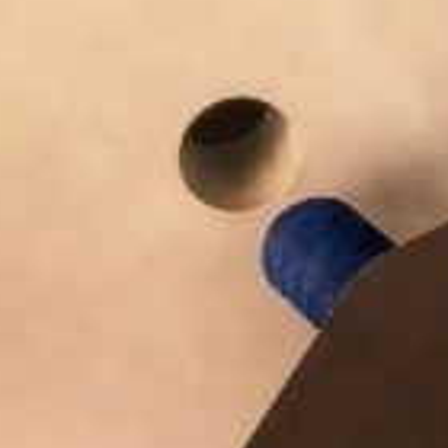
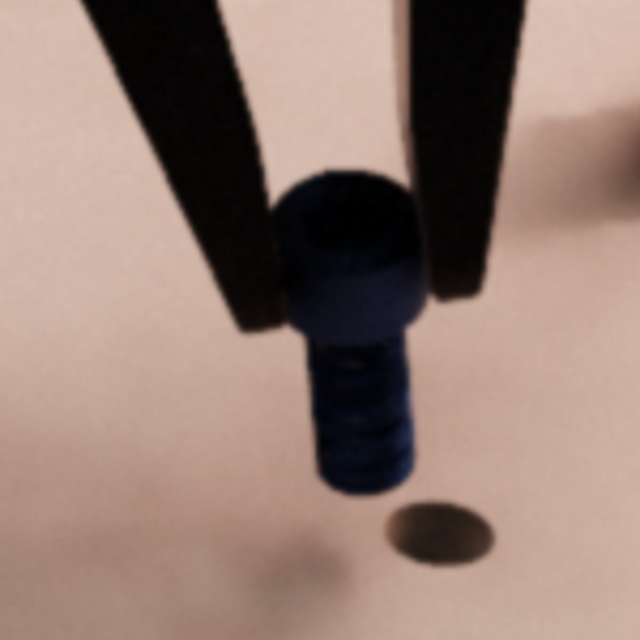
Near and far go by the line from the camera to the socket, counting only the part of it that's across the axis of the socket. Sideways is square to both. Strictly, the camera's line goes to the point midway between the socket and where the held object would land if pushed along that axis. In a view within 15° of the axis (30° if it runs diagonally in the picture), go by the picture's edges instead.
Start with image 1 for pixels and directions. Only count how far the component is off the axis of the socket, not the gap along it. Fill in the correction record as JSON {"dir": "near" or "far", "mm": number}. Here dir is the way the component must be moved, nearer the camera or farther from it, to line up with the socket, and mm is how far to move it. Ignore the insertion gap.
{"dir": "near", "mm": 6.2}
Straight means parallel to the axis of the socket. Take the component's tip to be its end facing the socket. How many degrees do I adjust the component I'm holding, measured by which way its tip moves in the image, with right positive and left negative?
13°
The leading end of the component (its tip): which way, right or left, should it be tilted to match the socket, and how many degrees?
Right, 13°
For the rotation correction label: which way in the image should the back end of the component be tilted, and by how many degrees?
Left, 13°
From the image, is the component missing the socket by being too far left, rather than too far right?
No
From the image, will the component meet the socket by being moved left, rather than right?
Yes
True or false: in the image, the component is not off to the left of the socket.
True
